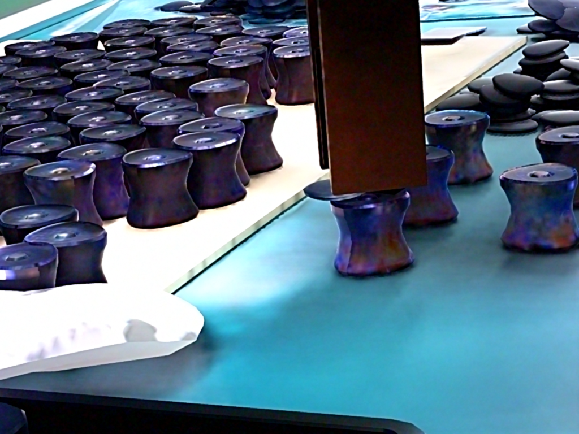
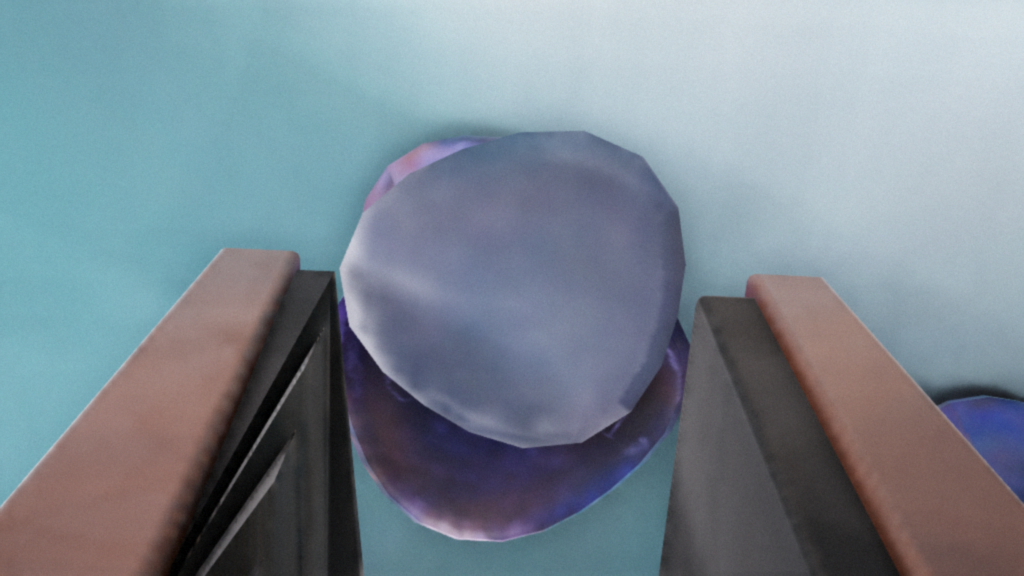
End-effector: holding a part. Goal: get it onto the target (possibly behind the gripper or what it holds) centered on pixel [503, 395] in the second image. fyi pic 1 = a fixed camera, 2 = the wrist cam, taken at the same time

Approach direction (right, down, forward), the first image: [0.08, 0.96, 0.27]
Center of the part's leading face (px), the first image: (337, 191)
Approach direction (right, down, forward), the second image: [-0.02, -0.41, 0.91]
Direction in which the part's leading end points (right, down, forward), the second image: [-0.02, -0.38, 0.93]
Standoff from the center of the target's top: 1.9 mm
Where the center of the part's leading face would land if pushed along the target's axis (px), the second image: (520, 275)
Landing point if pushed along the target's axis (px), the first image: (338, 197)

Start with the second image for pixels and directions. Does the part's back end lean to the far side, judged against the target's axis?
No
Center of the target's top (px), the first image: (367, 195)

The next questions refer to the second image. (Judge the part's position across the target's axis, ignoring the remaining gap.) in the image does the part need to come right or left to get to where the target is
left

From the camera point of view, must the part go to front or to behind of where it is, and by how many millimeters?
To behind, 8.3 mm

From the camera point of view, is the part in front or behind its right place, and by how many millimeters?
In front, 8.3 mm
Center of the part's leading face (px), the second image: (521, 288)

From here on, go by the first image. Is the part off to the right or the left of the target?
It's off to the left.

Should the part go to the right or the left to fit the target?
It should go to the right.
